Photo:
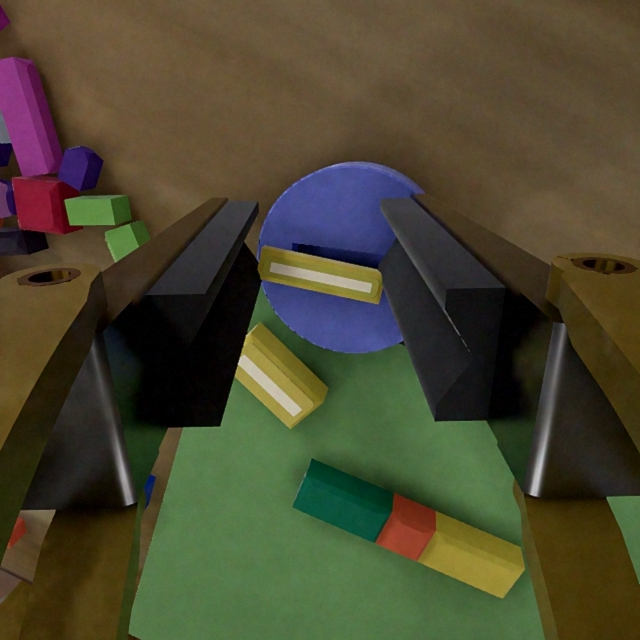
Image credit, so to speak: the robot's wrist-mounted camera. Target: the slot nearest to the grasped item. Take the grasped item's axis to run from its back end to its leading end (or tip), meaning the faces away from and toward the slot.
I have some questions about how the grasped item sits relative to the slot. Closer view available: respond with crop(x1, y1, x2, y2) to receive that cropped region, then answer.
crop(170, 100, 500, 430)
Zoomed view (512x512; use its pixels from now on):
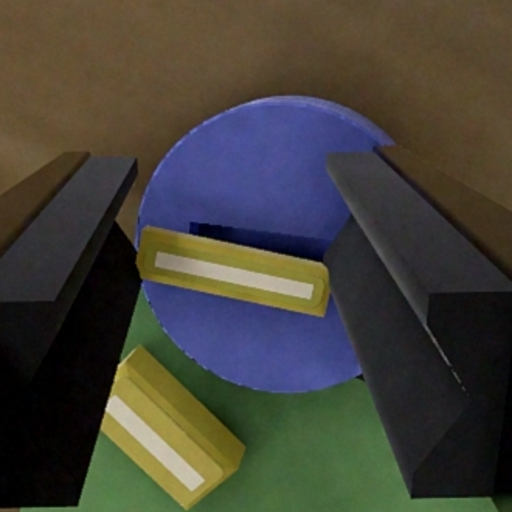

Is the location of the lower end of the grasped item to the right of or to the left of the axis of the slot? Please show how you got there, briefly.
Leading end at [233, 267], slot at [277, 258]
Gap along the axis ≈ 5.6 mm
Pushed straight in, it lands at [239, 258]
Its miss has a component of 38.3 px left
Scale that way ≈ 5.48 px/mm
Offset = 38.3 / 5.48 = 7.0 mm
So: left

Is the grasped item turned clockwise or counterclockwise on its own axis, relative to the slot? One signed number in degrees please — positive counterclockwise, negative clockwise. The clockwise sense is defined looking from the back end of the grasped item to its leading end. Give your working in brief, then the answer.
Across its leading end, its midline runs from [143, 247] to [322, 286]
Matched to the slot, that would run from [141, 258] to [324, 276]
So it's rolled about 6° clockwise
So: -6

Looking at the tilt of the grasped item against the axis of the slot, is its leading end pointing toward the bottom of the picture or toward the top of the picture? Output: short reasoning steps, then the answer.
Leading end at [233, 267]
10 mm back along its center line: [234, 274]
If it were straight, that would be at [221, 283]
The difference has a component of 9.5 px toward the top of the picture
At about 5.91 px/mm, that's 9.5 / 5.91 = 1.6 mm
Its back end leans asin(1.6 / 10) = 9° that way, so its leading end points toward the bottom of the picture
So: down

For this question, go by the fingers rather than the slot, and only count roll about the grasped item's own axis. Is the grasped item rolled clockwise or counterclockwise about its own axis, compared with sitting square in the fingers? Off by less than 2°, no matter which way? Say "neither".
clockwise

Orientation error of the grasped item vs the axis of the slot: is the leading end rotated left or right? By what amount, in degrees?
12° left

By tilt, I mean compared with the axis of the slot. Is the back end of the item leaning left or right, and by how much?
Right, 12°
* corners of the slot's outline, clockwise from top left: [189, 221], [374, 245], [366, 294], [186, 269]
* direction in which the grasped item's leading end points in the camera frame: [-0.02, -0.21, 0.98]
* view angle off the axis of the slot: 17°
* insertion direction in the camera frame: [0.20, -0.36, 0.91]
